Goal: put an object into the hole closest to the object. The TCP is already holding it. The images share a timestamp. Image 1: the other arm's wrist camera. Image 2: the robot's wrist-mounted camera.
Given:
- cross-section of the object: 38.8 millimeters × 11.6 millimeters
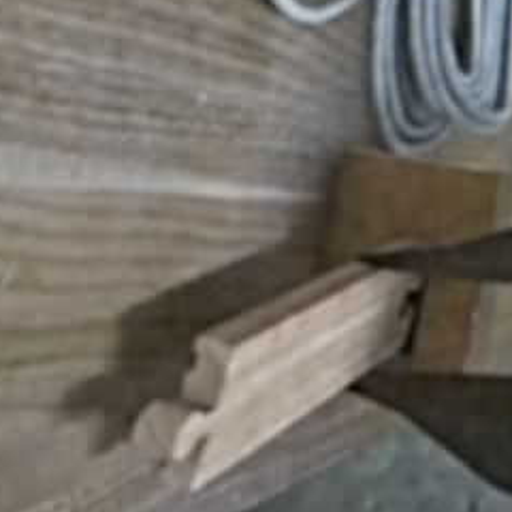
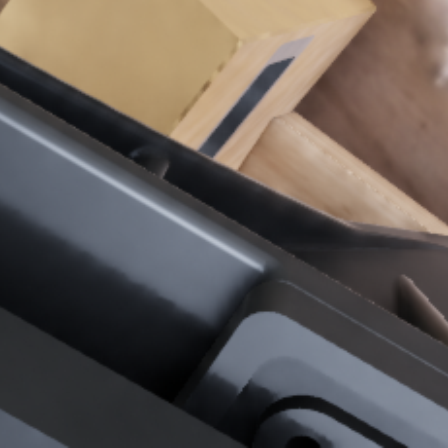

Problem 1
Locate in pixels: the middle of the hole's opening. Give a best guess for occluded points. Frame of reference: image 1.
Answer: [404, 305]

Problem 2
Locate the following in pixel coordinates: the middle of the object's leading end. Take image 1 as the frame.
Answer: [403, 290]

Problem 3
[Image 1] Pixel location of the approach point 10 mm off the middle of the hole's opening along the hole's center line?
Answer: [396, 308]

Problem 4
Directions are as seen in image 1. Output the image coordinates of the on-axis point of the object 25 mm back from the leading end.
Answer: [377, 306]

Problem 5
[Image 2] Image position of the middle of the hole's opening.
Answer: [213, 144]

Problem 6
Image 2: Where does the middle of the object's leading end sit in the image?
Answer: [221, 203]

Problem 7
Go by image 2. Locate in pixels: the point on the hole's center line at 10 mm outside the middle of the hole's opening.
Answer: [254, 186]

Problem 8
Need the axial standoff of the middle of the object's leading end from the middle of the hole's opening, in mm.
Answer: 7.7 mm

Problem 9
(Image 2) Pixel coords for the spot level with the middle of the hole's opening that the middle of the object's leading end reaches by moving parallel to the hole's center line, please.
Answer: [189, 171]

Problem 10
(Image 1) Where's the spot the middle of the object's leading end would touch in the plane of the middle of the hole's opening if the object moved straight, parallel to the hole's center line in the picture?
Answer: [409, 288]

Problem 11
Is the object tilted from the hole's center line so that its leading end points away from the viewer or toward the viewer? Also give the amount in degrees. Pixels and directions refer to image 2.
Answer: away, 1 deg

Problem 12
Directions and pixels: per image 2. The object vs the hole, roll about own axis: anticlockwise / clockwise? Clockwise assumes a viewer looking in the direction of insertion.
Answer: clockwise

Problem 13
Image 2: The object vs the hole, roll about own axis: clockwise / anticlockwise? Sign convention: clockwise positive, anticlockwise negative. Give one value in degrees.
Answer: 7

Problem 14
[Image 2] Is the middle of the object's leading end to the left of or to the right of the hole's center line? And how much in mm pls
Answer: left, 6.1 mm
